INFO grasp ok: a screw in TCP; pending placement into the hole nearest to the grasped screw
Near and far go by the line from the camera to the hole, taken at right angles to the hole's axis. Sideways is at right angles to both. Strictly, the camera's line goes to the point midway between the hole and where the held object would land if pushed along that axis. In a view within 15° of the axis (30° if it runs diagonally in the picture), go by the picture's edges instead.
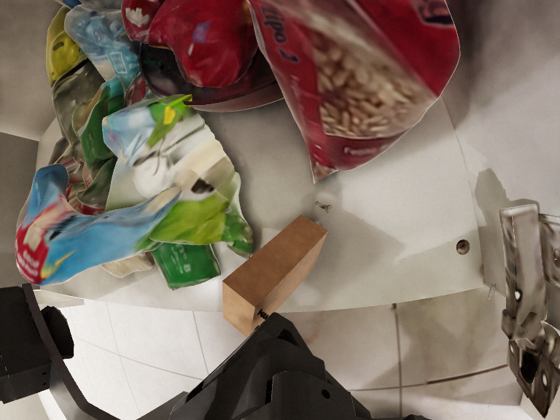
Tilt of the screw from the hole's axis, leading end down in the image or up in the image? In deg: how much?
Unclear from this view: somewhere between 5.0 deg up and 24.0 deg down. I'd look again from closer, or from another side.
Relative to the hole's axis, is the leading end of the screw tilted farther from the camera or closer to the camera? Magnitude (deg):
Unclear from this view: probably between 16.0 deg closer and 19.0 deg farther. I'd look again from closer, or from another side.
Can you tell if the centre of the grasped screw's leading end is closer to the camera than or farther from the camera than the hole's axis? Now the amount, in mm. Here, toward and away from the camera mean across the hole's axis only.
Can't tell exactly from this view: probably between 4.0 mm closer and 7.0 mm farther. I'd look again from closer, or from another side.
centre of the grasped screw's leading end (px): [260, 312]
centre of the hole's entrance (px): [260, 311]
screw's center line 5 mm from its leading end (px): [266, 317]
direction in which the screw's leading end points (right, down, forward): [-0.78, -0.50, 0.38]
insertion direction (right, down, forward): [-0.79, -0.48, 0.37]
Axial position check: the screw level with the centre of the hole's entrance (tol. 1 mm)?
yes
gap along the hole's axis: 0.1 mm
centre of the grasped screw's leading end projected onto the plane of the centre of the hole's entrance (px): [260, 312]
